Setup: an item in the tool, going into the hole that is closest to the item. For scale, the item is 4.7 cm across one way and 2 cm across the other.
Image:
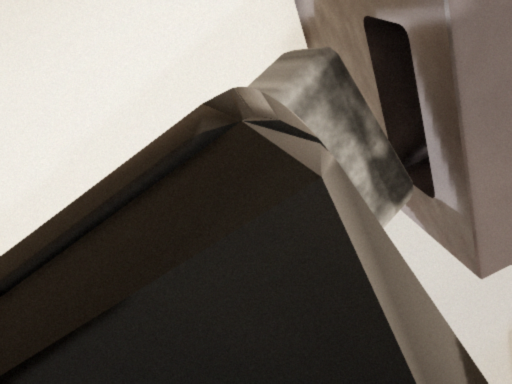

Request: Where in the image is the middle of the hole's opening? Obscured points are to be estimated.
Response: (399, 110)

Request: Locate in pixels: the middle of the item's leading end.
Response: (356, 119)

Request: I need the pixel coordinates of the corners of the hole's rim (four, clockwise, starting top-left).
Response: (361, 14), (406, 26), (436, 202), (394, 170)

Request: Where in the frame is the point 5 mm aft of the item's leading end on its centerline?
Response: (343, 132)

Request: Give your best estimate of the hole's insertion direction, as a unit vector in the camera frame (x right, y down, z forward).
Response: [0.90, -0.42, 0.09]

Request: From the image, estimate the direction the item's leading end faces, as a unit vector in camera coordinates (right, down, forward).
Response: [0.69, -0.69, 0.22]

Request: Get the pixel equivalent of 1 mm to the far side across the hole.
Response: 1.6

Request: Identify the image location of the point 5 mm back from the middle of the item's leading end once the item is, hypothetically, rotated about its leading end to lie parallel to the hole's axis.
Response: (339, 127)

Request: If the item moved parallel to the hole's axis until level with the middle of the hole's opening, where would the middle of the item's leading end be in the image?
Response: (396, 101)

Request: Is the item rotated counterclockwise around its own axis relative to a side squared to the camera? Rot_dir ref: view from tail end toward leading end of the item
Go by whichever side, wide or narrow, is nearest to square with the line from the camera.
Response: No

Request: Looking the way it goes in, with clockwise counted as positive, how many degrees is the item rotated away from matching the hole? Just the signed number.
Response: -7

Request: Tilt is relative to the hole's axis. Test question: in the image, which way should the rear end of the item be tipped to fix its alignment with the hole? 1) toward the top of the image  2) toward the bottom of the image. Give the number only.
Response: 1

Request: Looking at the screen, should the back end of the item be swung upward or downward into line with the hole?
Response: upward

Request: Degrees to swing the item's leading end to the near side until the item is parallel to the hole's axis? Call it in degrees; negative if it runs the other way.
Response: 9

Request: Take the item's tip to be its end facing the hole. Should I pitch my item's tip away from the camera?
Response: No.

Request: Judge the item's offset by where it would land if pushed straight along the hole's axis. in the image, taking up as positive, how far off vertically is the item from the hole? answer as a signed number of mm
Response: +2.6 mm

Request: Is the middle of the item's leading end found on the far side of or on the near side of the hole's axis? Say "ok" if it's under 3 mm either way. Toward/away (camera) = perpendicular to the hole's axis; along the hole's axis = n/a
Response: ok
